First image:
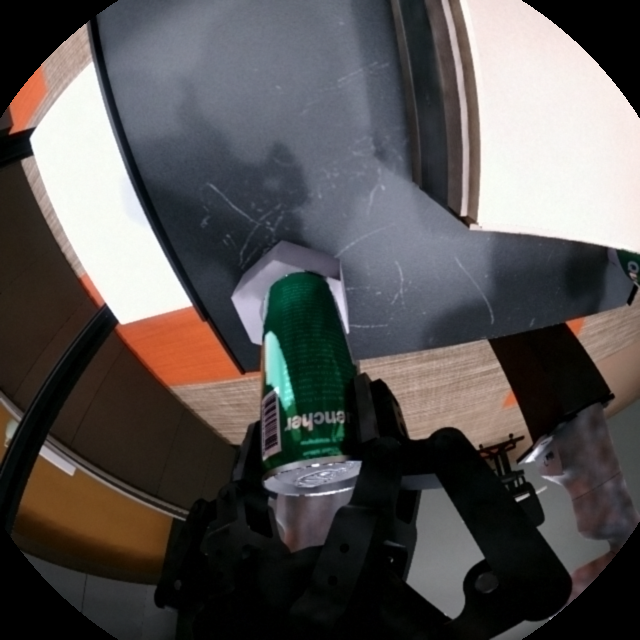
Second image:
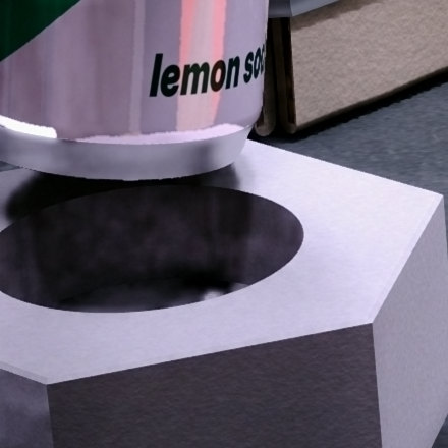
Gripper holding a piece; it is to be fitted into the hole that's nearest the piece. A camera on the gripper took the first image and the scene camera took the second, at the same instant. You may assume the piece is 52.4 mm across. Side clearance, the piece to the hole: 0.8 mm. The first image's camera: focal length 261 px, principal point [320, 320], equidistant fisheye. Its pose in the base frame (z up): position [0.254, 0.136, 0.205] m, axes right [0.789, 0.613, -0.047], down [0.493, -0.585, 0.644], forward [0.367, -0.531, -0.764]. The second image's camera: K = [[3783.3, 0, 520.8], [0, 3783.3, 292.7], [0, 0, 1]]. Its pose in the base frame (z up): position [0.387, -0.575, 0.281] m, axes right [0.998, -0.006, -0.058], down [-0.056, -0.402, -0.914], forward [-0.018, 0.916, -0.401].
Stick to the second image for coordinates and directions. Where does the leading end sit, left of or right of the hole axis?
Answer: left
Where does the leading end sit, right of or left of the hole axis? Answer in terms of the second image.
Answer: left
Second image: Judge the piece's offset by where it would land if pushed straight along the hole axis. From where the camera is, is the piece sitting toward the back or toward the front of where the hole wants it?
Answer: back
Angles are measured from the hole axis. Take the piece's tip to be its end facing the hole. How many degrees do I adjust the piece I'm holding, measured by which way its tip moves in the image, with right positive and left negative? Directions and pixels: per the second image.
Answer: 9°
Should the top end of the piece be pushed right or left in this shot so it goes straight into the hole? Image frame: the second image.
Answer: Left.
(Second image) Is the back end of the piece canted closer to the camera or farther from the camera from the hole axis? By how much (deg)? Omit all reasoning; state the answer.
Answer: 5 degrees farther
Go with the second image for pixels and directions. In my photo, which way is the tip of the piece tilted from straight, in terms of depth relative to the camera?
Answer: Toward the camera
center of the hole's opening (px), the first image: [290, 315]
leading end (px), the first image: [299, 298]
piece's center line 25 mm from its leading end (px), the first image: [302, 319]
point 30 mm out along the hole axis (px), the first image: [285, 341]
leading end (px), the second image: [107, 145]
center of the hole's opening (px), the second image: [142, 246]
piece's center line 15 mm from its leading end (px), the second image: [111, 61]
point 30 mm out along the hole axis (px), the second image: [124, 78]
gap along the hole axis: 8.8 mm
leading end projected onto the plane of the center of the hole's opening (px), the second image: [112, 192]
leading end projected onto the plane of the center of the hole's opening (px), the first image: [300, 291]
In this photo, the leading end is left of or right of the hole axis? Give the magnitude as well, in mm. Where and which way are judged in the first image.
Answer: 4.0 mm right
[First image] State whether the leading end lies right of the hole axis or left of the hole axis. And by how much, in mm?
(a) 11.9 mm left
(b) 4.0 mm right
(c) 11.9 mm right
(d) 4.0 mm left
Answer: b
